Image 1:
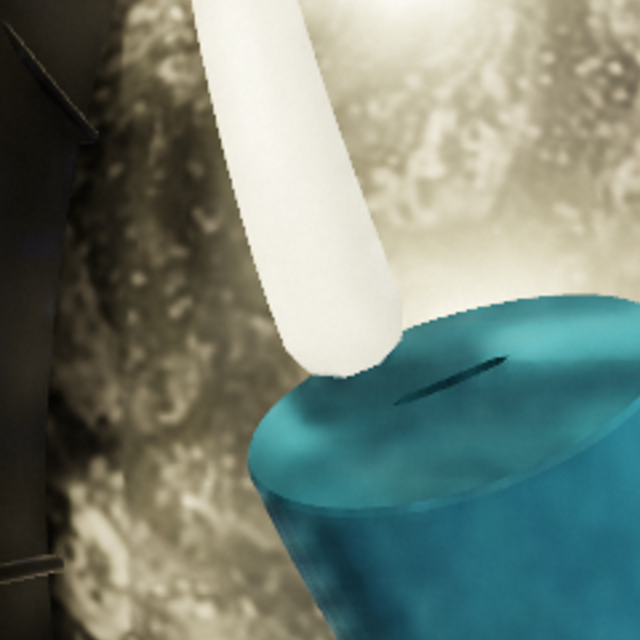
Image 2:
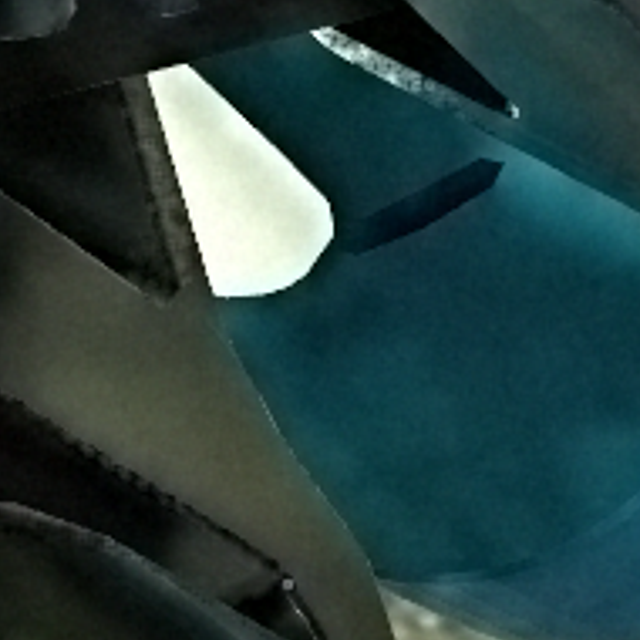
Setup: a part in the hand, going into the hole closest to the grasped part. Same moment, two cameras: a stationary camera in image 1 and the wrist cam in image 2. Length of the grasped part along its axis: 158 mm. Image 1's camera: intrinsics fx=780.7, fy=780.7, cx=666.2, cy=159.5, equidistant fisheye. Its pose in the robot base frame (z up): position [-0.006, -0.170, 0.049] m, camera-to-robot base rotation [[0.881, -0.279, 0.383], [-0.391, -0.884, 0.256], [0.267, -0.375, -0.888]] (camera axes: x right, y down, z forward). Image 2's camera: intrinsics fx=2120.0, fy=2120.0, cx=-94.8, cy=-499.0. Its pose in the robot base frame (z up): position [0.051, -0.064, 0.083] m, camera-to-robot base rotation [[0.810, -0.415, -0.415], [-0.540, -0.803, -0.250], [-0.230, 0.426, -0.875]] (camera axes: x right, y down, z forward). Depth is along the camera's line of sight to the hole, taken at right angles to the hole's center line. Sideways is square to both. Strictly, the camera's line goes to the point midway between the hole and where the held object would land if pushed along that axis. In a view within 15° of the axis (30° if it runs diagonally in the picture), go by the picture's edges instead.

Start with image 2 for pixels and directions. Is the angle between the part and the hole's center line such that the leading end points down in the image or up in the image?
down

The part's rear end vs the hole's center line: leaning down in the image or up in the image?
up

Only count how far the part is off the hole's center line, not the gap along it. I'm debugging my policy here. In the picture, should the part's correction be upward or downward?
Upward

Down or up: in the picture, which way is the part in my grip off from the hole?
down

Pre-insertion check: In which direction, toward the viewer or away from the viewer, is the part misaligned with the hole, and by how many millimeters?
Away from the viewer, 2.8 mm

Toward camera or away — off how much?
2.8 mm away from the camera.

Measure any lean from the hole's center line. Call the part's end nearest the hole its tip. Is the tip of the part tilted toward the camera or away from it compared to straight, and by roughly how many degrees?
Toward the camera, 13°

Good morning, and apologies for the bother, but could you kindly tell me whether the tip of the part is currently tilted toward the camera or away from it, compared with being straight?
Toward

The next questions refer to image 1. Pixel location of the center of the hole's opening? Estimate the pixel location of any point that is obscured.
[453, 380]

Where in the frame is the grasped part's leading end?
[363, 370]

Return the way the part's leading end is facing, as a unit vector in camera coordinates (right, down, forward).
[0.37, 0.93, -0.02]

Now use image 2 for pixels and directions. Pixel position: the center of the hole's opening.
[420, 209]

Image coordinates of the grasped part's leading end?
[287, 277]

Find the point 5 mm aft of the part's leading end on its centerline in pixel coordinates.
[246, 239]

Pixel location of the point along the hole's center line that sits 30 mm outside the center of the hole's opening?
[208, 57]

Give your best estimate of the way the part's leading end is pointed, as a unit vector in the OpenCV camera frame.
[0.63, 0.66, 0.42]

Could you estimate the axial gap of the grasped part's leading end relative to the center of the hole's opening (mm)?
5.7

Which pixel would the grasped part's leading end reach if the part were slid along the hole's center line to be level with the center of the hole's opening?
[325, 300]

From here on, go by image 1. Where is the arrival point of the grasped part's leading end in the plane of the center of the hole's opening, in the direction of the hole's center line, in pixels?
[383, 421]

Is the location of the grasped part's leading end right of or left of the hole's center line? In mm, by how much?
8.3 mm left

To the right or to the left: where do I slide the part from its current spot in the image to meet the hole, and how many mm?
To the right, 8.3 mm
